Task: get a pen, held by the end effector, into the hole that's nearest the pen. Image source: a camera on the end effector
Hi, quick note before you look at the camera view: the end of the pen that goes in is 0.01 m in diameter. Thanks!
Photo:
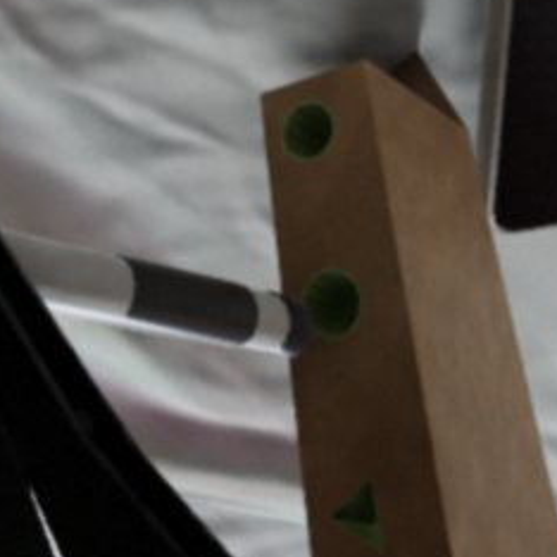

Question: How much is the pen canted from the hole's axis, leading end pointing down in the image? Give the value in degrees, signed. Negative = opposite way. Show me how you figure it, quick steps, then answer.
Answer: Leading end at [291, 326]
50 mm back along its center line: [96, 285]
If it were straight, that would be at [104, 260]
The difference has a component of 26.6 px down in the image
At about 7.27 px/mm, that's 26.6 / 7.27 = 3.7 mm
Its tail end leans asin(3.7 / 50) = 4° that way, so its leading end points up in the image
Answer: -4
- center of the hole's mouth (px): [331, 303]
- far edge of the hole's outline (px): [305, 293]
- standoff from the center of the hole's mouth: 11.4 mm
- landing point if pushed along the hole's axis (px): [325, 339]
